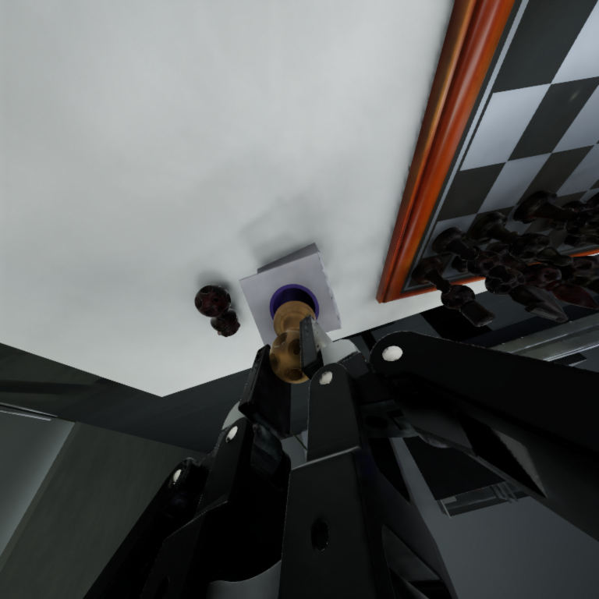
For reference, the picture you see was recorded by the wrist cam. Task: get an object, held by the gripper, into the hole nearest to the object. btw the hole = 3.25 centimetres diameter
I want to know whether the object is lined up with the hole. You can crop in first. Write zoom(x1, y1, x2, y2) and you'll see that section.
zoom(230, 250, 360, 380)
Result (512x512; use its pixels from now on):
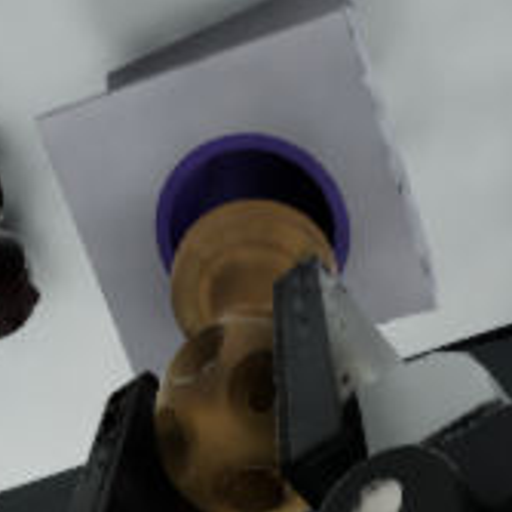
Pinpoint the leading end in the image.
(255, 276)
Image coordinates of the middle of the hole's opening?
(250, 232)
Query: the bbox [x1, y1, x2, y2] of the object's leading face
[173, 197, 336, 350]
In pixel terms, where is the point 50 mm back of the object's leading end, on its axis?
(244, 445)
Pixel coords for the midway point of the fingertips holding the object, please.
(262, 381)
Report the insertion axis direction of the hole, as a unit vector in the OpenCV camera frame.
[0.17, -0.22, 0.96]
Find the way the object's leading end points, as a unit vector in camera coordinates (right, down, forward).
[0.00, -0.29, 0.96]
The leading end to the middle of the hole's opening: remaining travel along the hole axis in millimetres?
6.3 mm
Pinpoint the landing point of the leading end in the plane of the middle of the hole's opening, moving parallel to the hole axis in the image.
(261, 265)
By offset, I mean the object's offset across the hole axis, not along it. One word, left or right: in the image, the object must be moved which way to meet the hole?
left
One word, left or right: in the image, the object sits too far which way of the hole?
right
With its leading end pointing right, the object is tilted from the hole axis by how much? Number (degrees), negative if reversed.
-9.5
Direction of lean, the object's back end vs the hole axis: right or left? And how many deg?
right, 9.5°
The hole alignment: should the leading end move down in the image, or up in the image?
up
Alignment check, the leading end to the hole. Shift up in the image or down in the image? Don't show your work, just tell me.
up
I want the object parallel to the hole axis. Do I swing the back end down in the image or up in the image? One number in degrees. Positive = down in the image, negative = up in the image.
-4.1
